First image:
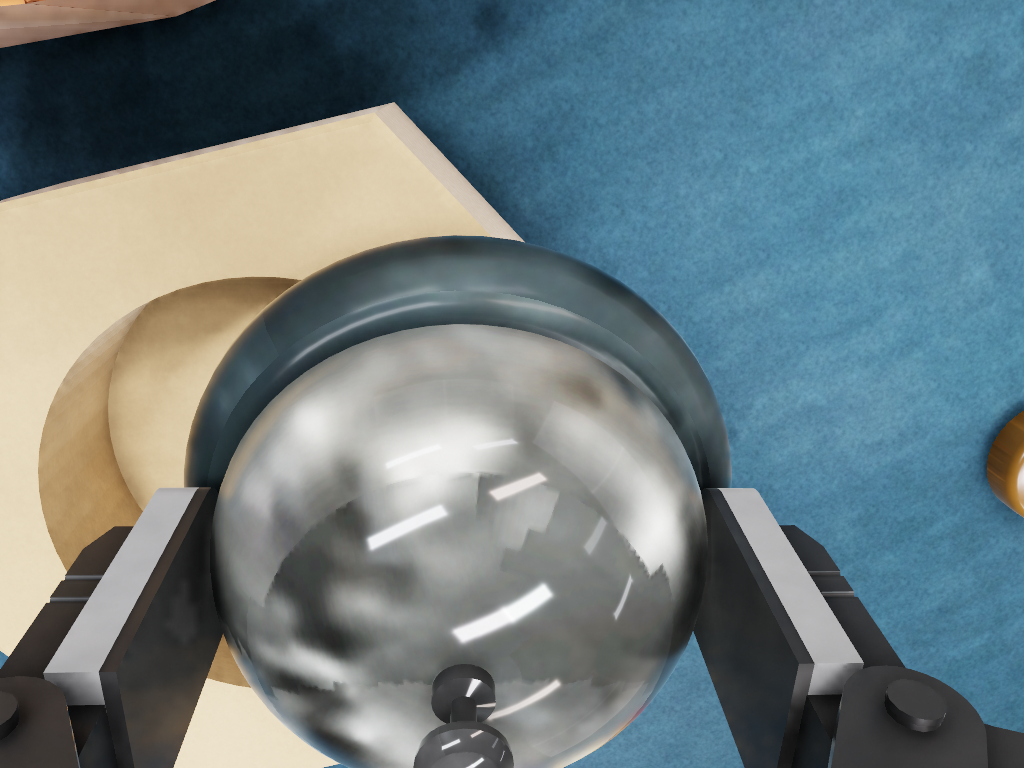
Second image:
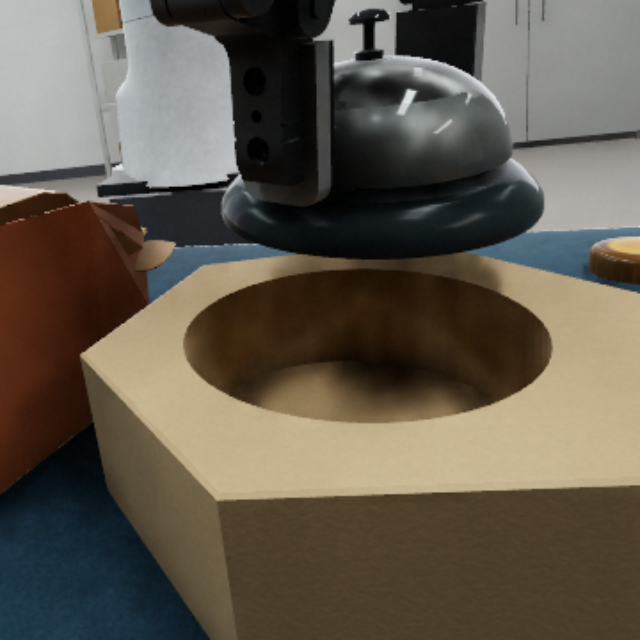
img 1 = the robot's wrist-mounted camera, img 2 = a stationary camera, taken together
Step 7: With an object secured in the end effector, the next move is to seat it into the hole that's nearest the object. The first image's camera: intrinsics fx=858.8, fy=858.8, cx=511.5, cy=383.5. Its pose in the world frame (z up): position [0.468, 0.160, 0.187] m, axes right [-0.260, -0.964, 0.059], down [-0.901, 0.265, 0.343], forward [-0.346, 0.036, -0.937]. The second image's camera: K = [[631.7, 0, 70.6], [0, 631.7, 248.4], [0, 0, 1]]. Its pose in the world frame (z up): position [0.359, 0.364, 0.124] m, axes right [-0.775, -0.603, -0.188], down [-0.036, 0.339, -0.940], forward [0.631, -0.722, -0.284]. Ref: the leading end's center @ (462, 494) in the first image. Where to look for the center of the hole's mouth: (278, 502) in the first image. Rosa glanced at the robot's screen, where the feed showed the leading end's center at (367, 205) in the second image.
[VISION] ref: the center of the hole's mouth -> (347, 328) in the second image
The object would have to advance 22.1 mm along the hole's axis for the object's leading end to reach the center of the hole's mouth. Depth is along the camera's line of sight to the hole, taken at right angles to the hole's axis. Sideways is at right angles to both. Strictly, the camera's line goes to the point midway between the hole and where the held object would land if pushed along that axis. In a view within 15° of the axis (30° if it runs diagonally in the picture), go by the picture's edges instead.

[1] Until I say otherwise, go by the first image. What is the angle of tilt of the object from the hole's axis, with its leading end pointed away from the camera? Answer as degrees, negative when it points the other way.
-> -3.8
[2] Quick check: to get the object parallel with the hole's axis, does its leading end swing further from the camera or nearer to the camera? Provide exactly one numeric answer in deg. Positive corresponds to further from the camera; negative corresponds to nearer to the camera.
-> 3.8
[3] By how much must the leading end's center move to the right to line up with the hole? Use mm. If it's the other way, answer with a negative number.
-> -29.4
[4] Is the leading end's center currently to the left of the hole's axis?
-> No
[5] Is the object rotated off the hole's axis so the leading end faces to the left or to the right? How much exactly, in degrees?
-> Left, 0.8 degrees
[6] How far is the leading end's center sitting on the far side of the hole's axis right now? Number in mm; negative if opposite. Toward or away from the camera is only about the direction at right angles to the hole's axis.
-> -19.9
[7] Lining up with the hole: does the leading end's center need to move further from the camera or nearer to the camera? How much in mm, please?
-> Further, 19.9 mm
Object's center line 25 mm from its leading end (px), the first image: (463, 597)
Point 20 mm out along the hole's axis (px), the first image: (253, 561)
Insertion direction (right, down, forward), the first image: [-0.06, -0.34, 0.94]
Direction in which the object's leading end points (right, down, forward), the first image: [-0.06, -0.41, 0.91]
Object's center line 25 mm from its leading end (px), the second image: (368, 118)
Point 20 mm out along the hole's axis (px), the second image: (342, 255)
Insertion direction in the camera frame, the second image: [0.19, 0.94, 0.28]
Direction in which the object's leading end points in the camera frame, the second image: [0.15, 0.93, 0.34]
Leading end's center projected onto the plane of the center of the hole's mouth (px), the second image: (371, 276)
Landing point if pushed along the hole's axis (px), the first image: (462, 437)
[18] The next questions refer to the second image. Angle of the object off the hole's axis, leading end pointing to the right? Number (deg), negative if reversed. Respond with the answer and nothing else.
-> -3.3
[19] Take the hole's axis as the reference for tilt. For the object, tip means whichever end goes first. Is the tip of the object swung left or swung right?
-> It's swung left.
